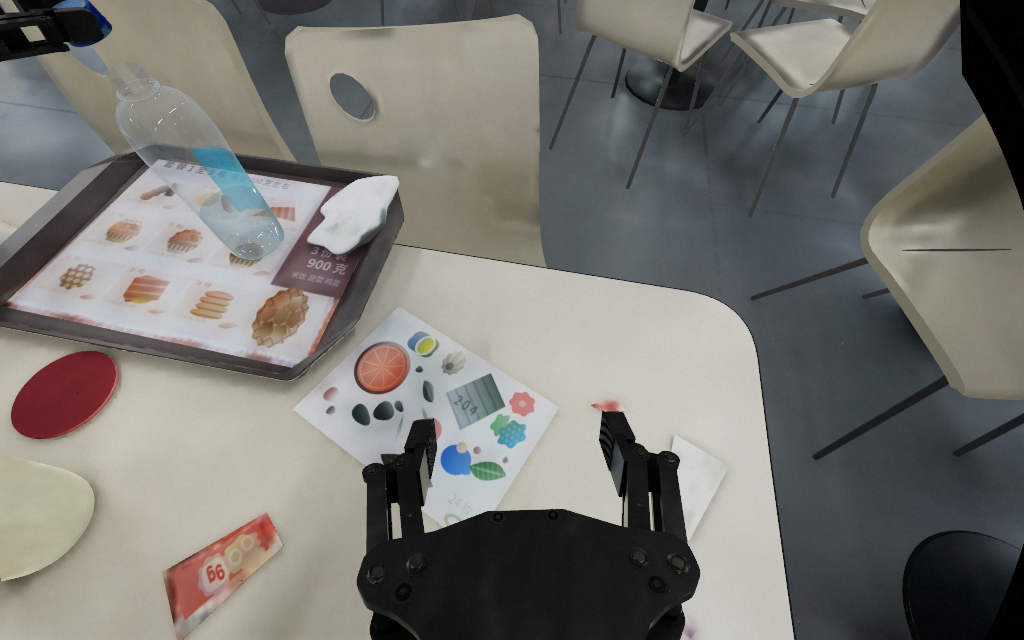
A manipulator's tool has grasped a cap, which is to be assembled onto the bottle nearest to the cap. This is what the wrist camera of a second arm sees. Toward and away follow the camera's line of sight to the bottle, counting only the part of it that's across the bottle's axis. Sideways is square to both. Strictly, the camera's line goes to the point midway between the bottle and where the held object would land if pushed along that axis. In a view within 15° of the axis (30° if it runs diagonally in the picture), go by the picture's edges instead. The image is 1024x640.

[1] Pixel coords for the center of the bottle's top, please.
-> [122, 69]

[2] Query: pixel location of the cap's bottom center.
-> [91, 34]

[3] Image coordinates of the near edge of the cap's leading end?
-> [97, 42]

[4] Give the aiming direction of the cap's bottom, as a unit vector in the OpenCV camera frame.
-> [0.08, 0.43, 0.90]

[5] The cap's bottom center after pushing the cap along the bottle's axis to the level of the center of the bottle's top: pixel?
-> [117, 67]

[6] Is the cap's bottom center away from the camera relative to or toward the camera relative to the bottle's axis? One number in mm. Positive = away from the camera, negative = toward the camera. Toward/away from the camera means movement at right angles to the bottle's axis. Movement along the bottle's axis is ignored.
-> 7

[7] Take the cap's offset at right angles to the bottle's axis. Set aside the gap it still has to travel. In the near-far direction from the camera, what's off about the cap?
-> It's too far from the camera.
